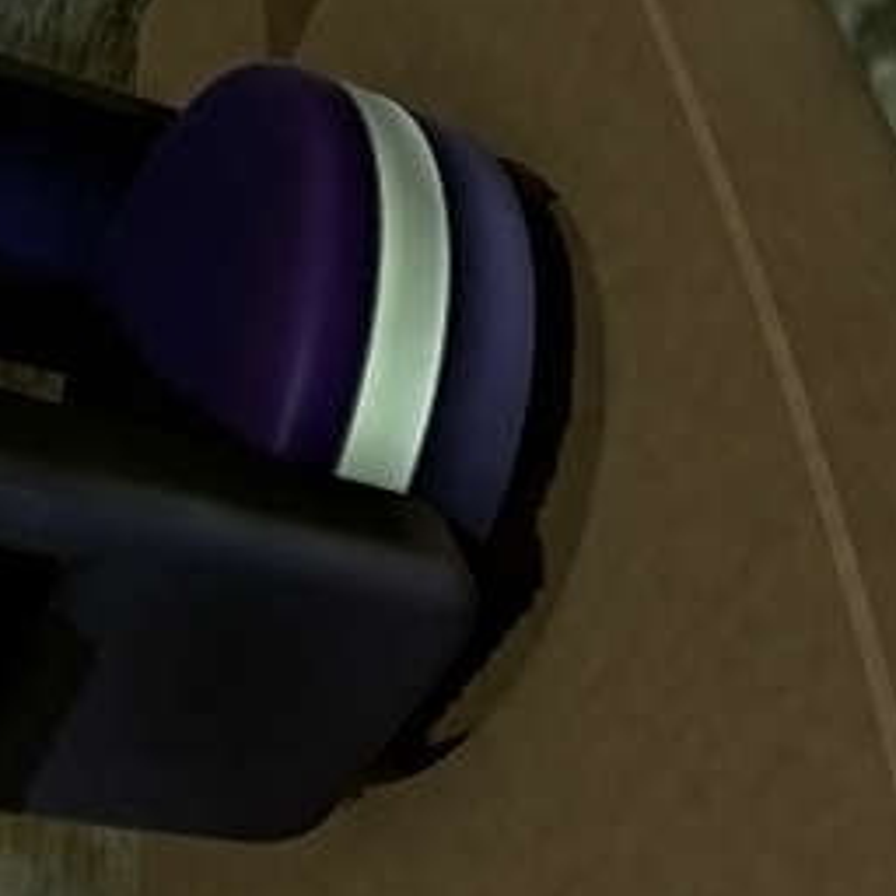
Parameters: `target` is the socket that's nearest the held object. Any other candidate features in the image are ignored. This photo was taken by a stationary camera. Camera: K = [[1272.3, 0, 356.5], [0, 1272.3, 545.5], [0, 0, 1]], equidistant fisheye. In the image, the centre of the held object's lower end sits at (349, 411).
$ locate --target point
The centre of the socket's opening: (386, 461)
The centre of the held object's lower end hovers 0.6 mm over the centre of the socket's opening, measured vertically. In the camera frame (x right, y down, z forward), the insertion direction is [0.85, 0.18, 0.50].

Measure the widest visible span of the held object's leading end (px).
602

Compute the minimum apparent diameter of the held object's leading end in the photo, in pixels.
294

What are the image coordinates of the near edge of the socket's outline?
(586, 520)

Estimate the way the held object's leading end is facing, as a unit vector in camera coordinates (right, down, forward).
[0.85, 0.18, 0.50]

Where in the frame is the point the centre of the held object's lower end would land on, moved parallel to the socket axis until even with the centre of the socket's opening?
(356, 413)

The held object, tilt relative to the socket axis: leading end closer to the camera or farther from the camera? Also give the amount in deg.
0°

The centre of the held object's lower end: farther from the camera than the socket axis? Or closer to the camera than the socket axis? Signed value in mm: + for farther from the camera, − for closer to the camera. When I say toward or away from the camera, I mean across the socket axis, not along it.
5.4
